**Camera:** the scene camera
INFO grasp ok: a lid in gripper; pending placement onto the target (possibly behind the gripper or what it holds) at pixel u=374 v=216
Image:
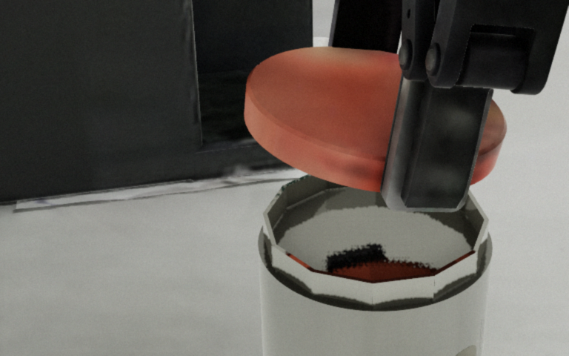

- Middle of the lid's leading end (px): (370,129)
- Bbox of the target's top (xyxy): [264, 162, 487, 281]
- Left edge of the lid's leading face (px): (244,108)
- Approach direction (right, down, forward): [0.03, 0.86, 0.50]
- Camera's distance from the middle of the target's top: 32.3 cm
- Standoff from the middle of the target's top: 29.0 mm
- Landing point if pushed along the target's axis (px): (369,212)
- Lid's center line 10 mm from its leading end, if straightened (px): (371,98)

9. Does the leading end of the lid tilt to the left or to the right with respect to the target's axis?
Left

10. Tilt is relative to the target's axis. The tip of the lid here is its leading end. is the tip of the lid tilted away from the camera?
no

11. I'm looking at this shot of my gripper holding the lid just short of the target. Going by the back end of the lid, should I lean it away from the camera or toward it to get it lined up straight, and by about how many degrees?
Toward the camera, 2°

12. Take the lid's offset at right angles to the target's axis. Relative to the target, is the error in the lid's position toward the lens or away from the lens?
Away from the lens

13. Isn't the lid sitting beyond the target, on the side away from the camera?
Yes
